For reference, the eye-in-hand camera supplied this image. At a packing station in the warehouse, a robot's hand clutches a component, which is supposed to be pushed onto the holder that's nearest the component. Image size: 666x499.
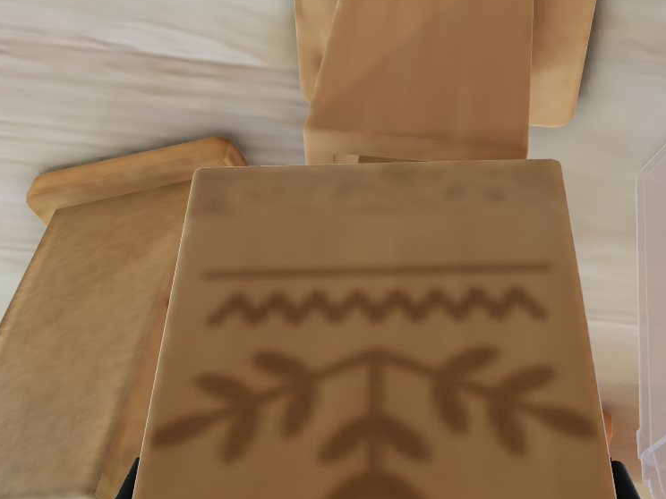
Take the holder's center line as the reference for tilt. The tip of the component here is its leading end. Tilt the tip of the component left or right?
Right
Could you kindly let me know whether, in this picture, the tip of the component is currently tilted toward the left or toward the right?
The tip is tilted toward the left.
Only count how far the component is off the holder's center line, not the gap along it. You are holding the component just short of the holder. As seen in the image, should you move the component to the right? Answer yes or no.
Yes
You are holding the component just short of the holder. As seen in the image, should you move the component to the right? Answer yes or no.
Yes
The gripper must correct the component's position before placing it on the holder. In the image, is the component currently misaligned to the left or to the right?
To the left
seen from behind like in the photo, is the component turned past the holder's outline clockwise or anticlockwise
anticlockwise
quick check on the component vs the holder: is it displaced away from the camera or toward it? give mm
toward the camera, 8 mm
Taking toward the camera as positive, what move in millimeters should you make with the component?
-8 mm
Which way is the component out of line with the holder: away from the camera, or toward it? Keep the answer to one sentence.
It is out of line toward the camera.
